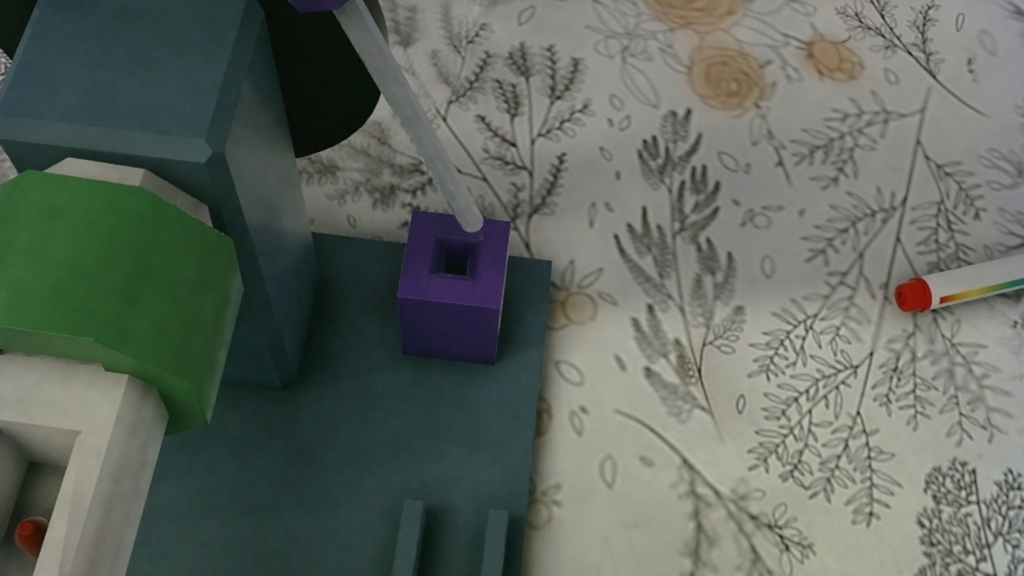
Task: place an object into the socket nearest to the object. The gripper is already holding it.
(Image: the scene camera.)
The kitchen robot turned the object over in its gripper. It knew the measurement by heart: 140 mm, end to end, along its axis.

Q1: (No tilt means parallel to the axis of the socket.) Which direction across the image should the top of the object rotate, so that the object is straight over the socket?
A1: Right
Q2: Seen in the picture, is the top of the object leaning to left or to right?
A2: left
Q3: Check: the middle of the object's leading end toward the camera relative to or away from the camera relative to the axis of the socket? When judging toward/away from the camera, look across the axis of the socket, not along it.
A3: toward
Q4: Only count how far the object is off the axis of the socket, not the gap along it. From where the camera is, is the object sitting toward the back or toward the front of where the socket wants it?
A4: front
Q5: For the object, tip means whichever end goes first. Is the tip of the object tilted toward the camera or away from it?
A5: away
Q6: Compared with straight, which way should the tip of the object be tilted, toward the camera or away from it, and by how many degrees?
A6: Toward the camera, 2°
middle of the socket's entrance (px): (455, 257)
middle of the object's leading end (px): (474, 226)
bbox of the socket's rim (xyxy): [430, 236, 480, 279]
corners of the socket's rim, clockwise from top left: (436, 236), (480, 241), (474, 279), (430, 274)
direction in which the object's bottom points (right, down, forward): [0.25, 0.43, 0.87]
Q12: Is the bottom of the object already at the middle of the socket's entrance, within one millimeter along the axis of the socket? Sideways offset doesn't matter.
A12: no
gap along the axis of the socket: 25.4 mm
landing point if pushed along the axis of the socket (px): (472, 278)
